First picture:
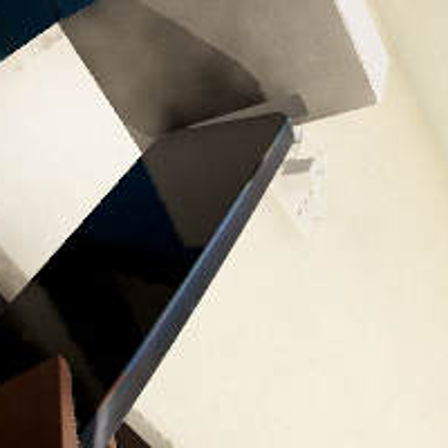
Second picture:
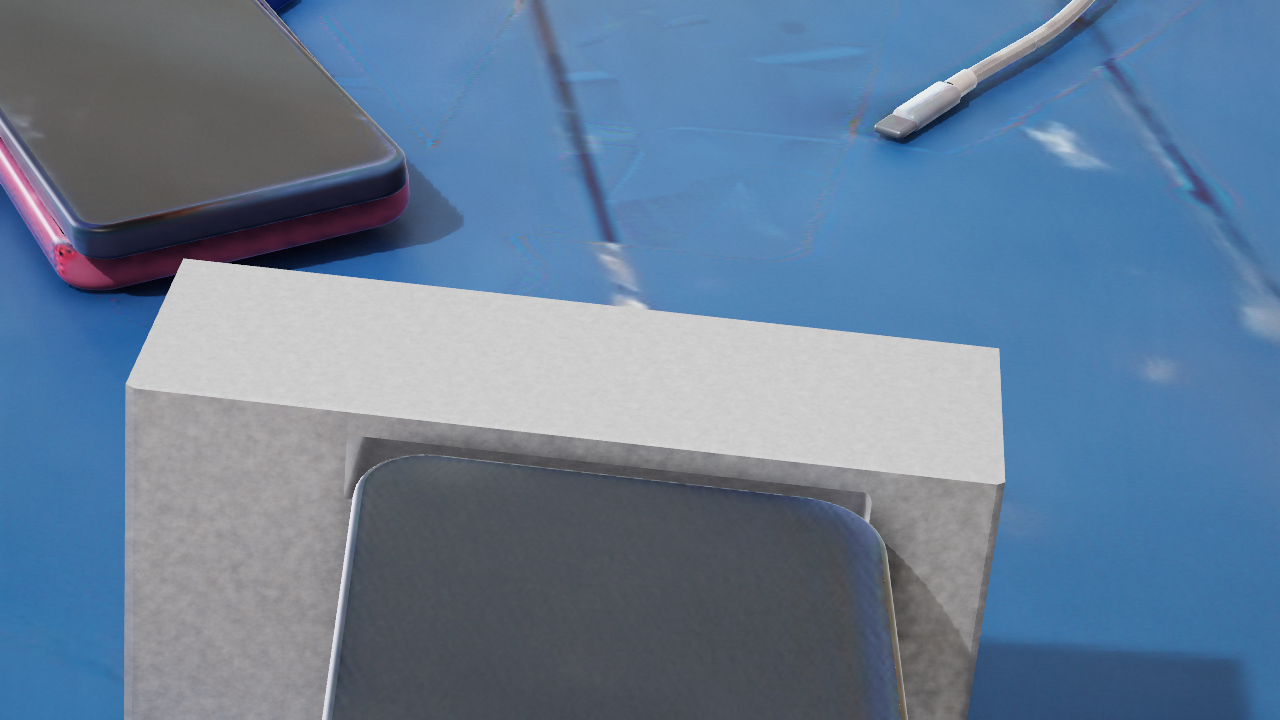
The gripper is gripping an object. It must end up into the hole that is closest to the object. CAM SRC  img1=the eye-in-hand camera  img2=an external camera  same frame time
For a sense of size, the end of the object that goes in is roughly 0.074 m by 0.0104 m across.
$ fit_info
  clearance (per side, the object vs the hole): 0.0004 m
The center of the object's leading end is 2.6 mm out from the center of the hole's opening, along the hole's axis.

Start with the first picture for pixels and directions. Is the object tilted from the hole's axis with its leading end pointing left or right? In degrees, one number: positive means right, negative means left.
4.4
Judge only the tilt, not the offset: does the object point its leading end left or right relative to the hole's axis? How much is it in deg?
Right, 4.4°
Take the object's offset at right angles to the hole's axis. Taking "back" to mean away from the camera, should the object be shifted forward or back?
forward
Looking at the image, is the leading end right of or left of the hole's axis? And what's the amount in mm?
Left, 0.4 mm
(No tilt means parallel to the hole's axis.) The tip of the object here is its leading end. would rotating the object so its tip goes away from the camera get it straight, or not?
yes
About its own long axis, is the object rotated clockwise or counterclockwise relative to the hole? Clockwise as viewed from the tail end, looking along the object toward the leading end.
Clockwise
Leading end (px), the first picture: (226, 130)
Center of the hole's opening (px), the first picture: (230, 124)
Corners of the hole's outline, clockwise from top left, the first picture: (161, 134), (299, 92), (309, 114), (172, 152)
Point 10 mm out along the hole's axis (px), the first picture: (223, 137)
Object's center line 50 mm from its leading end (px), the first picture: (175, 199)
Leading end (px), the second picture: (617, 503)
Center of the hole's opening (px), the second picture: (606, 497)
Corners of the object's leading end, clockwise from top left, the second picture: (400, 446), (843, 497), (830, 557), (392, 508)
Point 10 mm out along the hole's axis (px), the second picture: (599, 534)
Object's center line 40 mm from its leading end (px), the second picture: (617, 671)
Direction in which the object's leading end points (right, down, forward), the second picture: [0.00, -0.51, 0.86]
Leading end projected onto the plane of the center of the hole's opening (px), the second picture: (619, 493)
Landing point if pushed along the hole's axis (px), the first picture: (228, 127)
